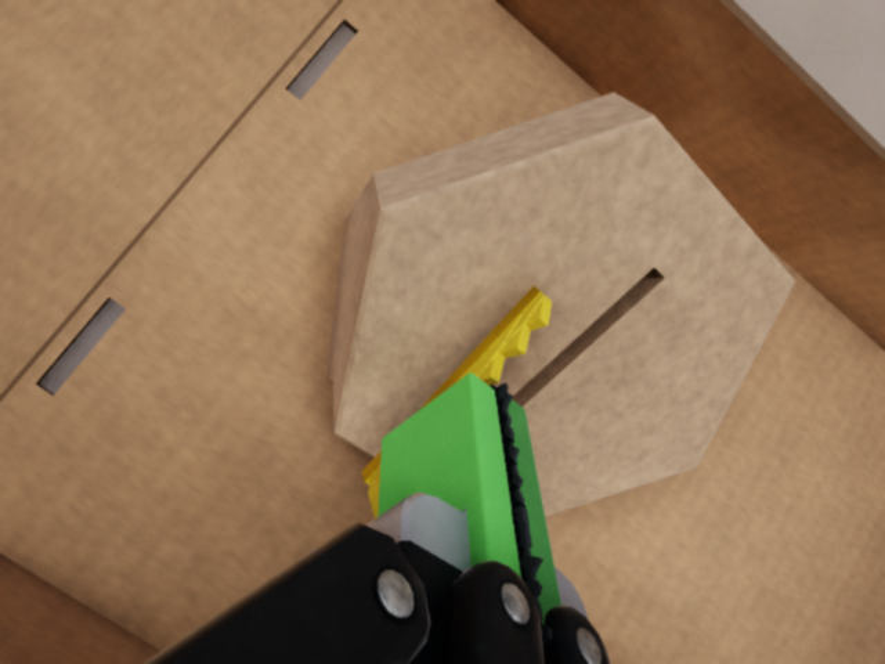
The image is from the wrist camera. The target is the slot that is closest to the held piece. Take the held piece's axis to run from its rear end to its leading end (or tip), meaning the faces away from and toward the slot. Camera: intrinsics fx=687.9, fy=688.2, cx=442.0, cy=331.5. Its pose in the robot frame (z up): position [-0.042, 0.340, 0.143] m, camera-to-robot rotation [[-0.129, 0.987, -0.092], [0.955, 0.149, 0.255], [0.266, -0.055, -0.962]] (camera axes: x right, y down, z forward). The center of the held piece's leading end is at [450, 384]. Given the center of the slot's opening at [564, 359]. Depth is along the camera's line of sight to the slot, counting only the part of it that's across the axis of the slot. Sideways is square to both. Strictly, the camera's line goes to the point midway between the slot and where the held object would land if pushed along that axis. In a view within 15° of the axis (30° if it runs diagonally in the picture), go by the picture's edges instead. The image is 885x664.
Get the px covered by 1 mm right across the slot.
4.9
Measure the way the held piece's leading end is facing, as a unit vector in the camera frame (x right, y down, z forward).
[-0.25, -0.39, 0.88]
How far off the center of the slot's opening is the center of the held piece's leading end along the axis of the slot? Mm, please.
5 mm
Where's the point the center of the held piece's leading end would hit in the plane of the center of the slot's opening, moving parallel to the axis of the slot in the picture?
[446, 371]
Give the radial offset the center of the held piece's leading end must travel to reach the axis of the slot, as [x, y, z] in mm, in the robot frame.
[-5.6, 23.4, 3.8]
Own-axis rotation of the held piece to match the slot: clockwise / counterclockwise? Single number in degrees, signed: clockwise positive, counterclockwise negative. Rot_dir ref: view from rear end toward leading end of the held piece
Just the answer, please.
-1
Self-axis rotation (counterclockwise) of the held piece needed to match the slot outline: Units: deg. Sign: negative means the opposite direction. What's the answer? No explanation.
+1
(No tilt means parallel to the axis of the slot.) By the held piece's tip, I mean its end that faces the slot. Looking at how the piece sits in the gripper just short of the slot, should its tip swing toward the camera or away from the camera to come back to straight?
Its tip should swing 4° toward the camera.
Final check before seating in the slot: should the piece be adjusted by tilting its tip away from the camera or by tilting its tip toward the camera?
It should be adjusted by tilting its tip 4° toward the camera.
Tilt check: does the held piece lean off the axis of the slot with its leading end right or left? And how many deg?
Left, 8°
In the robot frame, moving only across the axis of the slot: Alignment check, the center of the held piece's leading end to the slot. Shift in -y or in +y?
+y
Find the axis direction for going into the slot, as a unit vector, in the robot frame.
[-0.56, 0.00, -0.83]
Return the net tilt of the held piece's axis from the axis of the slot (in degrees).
9°
